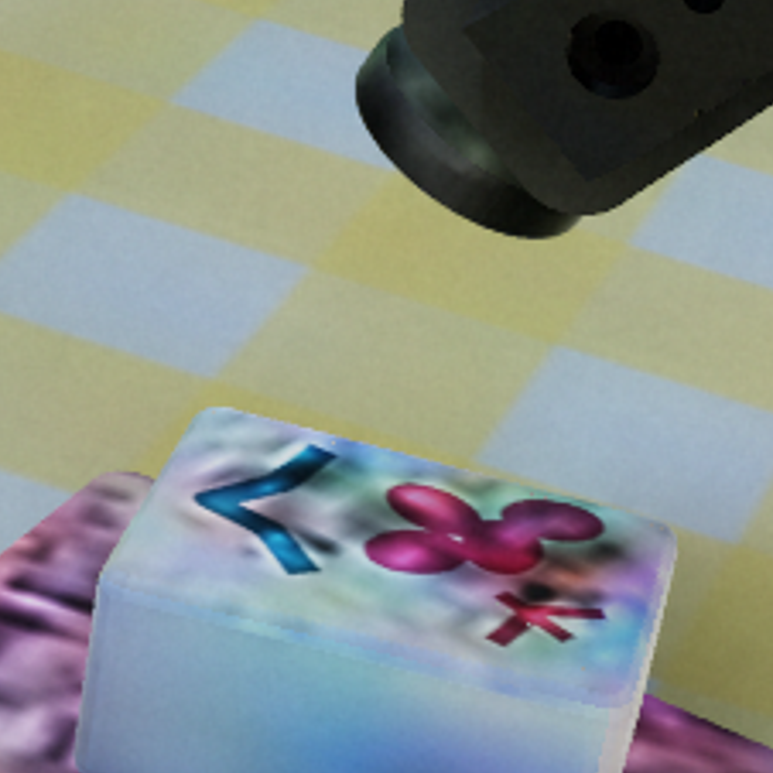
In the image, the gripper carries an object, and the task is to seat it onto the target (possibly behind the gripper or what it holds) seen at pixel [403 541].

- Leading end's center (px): (465, 148)
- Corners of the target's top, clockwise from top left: (196, 392), (685, 515), (630, 705), (97, 570)
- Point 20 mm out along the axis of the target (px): (445, 325)
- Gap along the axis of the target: 31.2 mm
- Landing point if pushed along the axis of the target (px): (400, 486)
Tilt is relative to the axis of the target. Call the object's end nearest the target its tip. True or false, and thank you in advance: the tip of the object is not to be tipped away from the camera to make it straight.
True
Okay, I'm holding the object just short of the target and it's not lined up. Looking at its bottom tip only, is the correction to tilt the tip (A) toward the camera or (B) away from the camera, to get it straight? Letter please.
A
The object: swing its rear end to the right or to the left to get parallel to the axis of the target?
Left
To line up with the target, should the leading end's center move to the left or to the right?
Right
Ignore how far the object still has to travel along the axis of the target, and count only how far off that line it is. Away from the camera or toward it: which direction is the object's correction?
Toward the camera.
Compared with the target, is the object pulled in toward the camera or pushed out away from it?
Pushed out
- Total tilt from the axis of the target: 23°
